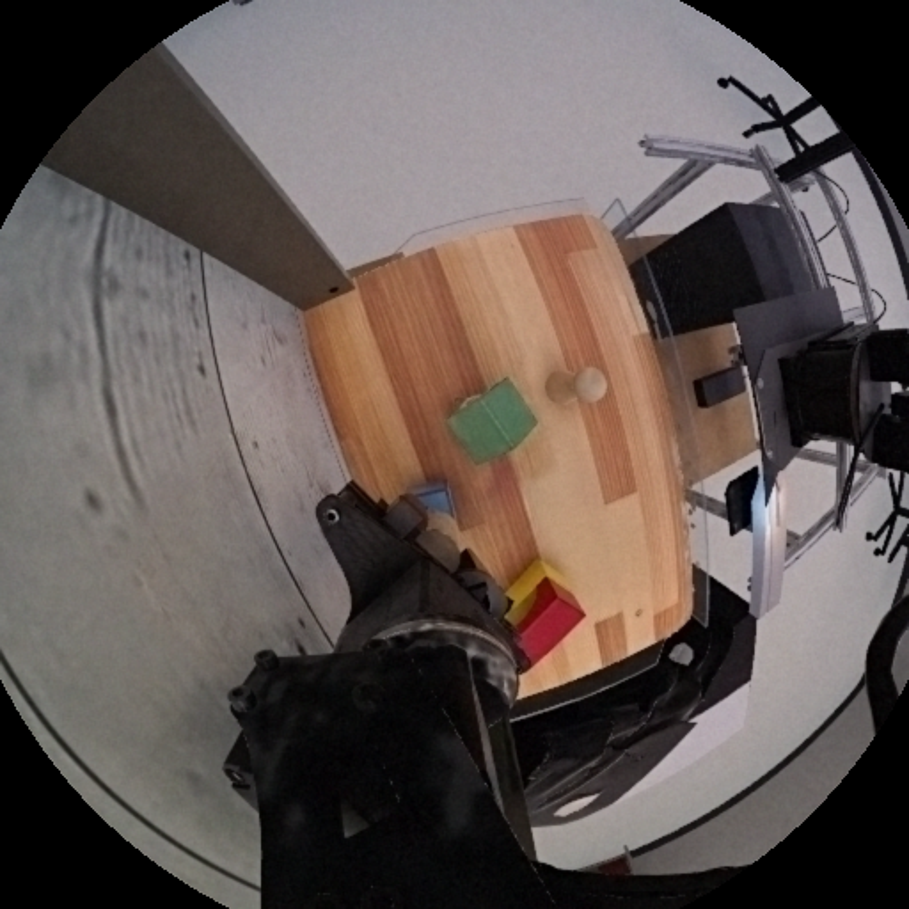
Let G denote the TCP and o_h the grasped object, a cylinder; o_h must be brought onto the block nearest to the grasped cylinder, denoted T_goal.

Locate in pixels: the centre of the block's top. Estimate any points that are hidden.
(430, 516)

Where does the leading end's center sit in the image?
(432, 534)

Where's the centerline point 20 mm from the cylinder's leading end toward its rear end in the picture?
(429, 549)

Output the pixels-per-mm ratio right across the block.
1.6

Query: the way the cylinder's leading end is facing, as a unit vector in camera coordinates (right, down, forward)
[0.00, -0.16, 0.99]

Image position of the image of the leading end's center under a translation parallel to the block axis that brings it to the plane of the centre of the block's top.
(433, 516)

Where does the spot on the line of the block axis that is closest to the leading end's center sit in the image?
(428, 533)

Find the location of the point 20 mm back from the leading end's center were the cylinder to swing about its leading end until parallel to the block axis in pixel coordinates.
(431, 549)
